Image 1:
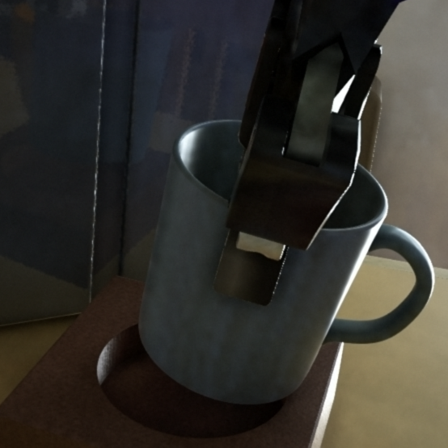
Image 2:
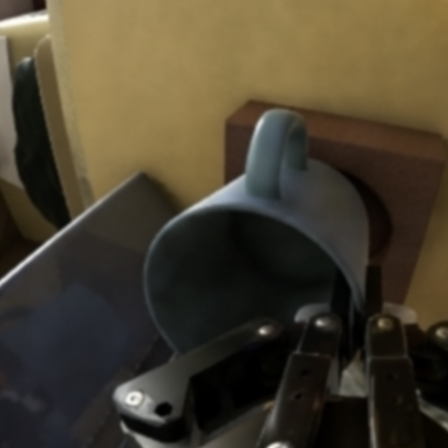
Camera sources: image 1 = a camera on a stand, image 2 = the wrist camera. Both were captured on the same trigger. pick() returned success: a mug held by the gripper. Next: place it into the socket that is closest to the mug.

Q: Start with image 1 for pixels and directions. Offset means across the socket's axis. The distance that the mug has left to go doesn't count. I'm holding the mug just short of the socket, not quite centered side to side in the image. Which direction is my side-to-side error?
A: Rightward.

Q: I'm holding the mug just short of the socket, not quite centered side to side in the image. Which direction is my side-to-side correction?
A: Leftward.

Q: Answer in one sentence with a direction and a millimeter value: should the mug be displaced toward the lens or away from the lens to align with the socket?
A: It should be displaced 8 mm toward the lens.

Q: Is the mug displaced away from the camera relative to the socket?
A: Yes

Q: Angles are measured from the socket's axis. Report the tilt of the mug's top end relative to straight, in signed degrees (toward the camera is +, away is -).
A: +3°

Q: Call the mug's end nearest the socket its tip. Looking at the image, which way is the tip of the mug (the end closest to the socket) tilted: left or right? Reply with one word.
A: left

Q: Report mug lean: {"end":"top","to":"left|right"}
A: {"end":"top","to":"right"}
